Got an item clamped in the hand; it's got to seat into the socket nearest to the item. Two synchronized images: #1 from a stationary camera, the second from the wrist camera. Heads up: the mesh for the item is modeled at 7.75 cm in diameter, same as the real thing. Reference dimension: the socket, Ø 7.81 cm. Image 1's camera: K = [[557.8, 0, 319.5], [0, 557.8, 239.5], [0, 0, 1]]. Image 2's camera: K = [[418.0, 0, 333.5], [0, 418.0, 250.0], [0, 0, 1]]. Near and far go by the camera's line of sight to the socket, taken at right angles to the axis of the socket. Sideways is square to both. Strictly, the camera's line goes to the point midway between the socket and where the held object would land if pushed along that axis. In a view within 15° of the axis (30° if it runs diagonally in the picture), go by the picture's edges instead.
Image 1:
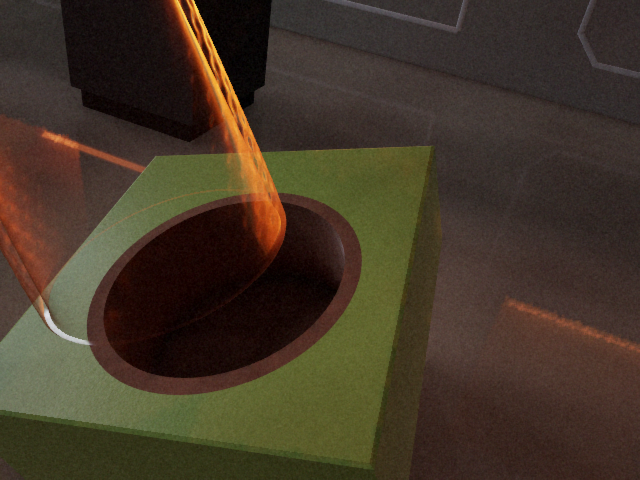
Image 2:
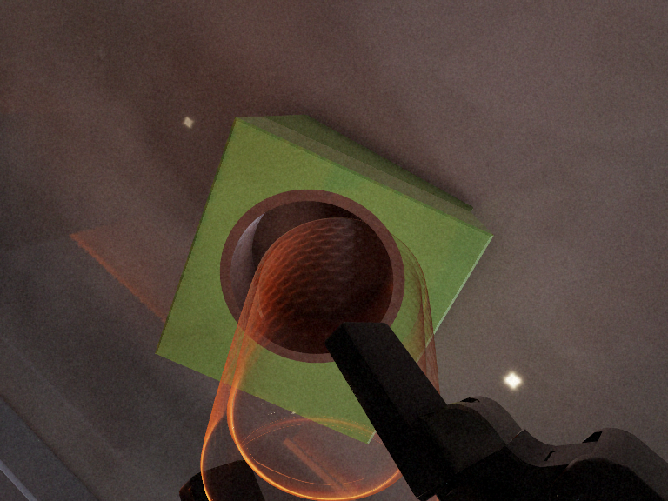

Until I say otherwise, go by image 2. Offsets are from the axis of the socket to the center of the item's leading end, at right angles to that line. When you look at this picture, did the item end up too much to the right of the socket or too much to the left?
right
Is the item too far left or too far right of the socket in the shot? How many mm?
Right, 15 mm
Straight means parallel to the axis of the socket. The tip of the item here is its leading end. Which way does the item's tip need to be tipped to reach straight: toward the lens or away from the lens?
Away from the lens, by 5°.
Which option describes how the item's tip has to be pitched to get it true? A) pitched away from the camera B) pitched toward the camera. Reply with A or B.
A
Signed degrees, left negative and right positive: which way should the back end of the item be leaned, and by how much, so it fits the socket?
-3°
